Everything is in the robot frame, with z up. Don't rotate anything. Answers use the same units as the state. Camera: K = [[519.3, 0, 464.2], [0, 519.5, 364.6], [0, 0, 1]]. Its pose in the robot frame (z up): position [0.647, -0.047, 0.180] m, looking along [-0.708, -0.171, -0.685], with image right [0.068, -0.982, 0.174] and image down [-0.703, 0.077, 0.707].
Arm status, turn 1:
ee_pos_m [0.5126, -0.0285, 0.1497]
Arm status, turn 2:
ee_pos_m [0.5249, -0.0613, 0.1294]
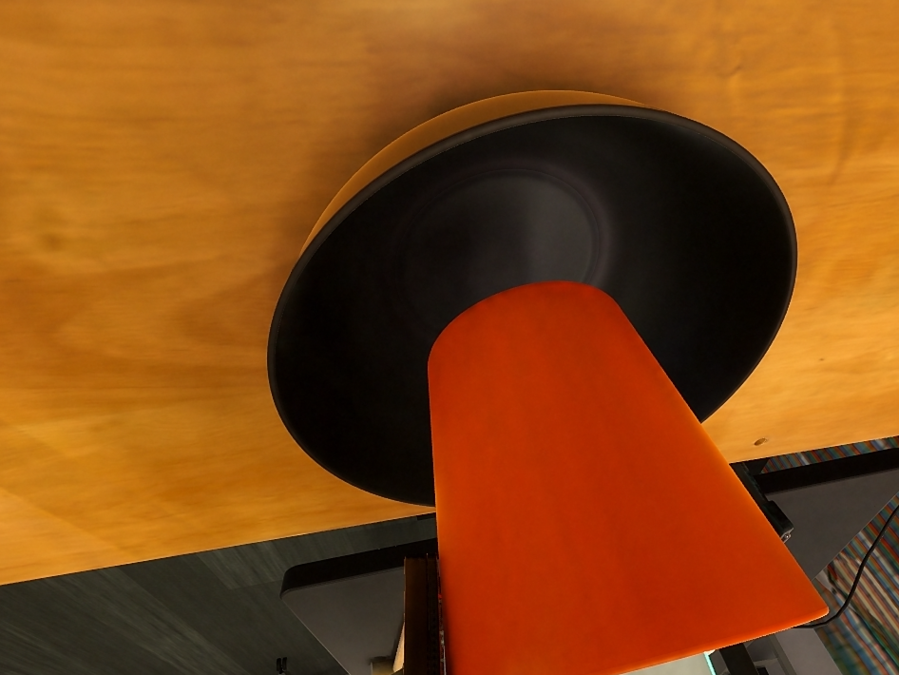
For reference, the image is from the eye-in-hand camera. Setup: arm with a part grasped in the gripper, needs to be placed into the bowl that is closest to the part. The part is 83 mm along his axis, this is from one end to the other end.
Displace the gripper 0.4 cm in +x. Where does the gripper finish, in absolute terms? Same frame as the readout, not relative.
[0.5289, -0.0613, 0.1294]

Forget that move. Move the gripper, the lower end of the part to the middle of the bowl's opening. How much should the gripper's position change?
[-0.0229, -0.0112, -0.0063]

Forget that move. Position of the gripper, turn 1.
[0.5126, -0.0285, 0.1497]
